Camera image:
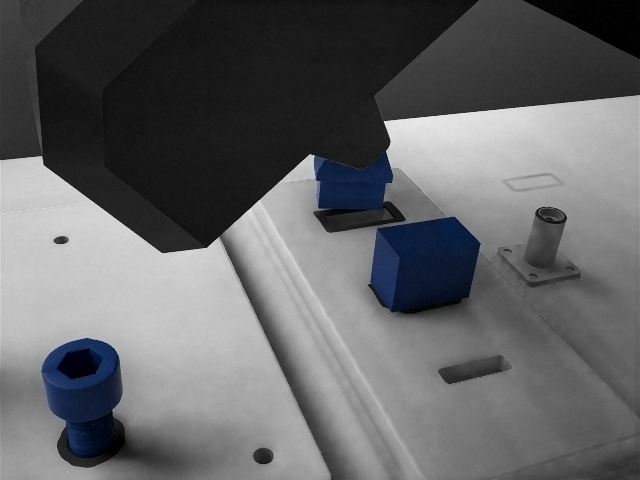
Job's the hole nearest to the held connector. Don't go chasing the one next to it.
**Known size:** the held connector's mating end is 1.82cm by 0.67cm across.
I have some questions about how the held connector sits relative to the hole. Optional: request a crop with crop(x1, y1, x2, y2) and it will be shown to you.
crop(270, 100, 430, 260)
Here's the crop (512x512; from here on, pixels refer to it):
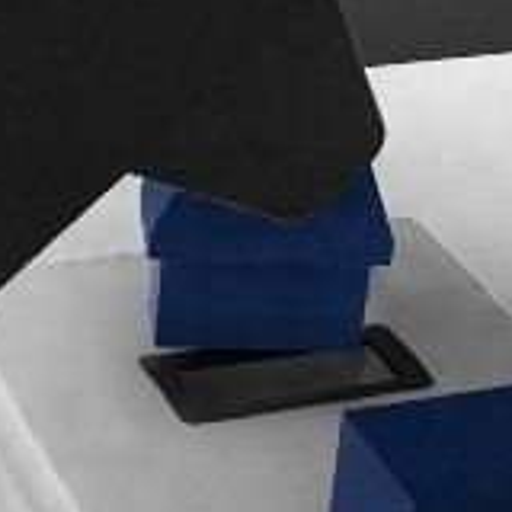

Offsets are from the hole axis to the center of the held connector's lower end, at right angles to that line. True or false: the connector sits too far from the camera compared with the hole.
True

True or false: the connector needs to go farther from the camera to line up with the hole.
False

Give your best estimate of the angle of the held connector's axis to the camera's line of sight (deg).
61°

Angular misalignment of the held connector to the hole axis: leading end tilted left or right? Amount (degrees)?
left, 1°

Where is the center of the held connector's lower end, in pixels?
(252, 330)

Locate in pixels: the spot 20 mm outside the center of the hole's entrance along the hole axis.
(311, 169)

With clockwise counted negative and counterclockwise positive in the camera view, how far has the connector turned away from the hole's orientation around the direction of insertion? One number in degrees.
-16°

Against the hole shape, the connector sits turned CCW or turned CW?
CW

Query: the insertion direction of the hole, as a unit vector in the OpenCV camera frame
[-0.06, 0.83, 0.55]

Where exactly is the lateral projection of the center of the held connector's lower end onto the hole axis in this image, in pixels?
(291, 346)

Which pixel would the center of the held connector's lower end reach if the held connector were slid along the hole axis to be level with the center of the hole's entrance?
(250, 356)

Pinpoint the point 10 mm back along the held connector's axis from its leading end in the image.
(264, 230)

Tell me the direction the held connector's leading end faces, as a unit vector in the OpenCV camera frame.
[-0.08, 0.84, 0.54]

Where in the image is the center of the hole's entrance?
(288, 371)

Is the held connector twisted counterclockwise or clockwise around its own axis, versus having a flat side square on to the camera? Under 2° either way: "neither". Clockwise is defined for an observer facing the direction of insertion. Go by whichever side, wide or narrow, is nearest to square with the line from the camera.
counterclockwise
